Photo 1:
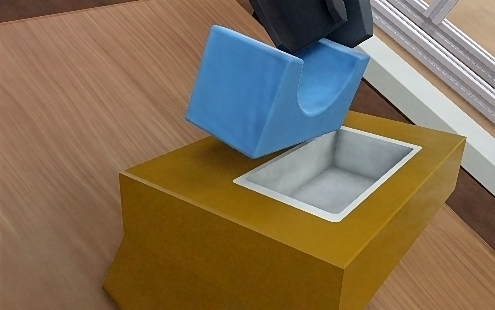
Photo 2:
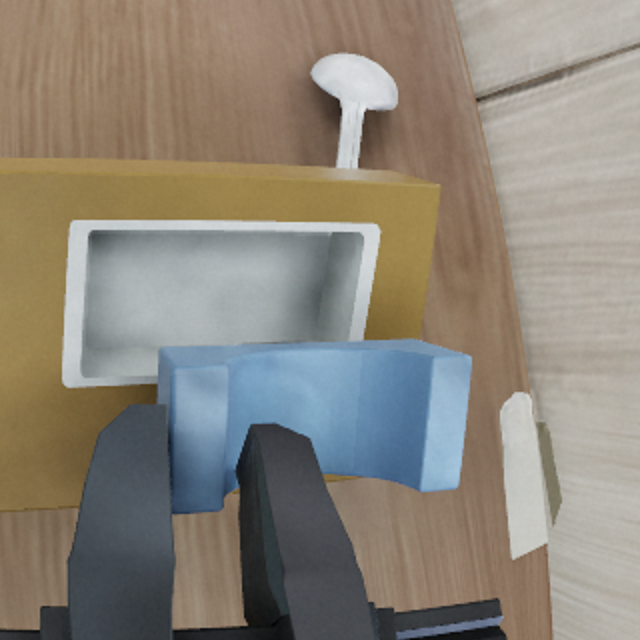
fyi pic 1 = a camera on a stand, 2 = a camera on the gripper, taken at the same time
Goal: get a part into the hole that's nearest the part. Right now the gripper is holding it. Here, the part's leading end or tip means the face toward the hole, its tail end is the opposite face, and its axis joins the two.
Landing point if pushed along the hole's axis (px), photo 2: [270, 383]
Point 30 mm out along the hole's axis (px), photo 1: [346, 80]
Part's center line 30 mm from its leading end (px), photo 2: [330, 439]
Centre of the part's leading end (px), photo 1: [270, 125]
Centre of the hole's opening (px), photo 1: [336, 162]
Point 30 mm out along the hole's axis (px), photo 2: [273, 348]
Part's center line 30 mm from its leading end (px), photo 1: [296, 42]
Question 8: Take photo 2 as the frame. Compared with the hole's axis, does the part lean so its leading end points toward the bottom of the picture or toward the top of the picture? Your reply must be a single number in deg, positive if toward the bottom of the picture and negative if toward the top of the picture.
+11.9
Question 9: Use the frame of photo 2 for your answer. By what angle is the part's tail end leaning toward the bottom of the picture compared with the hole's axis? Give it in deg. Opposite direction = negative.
-11.9
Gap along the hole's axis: 12 mm
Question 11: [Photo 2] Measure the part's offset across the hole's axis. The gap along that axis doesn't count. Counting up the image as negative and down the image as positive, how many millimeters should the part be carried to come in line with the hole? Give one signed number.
-22 mm
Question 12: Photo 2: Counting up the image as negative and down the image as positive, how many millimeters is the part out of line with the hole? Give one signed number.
+22 mm
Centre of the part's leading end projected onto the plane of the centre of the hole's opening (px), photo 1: [268, 157]
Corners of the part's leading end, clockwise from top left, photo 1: [180, 120], [281, 101], [341, 129], [253, 161]
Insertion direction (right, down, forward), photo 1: [-0.03, 0.92, 0.39]
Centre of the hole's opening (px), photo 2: [227, 303]
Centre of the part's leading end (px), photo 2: [289, 403]
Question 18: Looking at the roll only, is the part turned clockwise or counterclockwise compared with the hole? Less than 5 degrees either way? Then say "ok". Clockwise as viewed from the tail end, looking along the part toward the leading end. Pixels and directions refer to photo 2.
ok
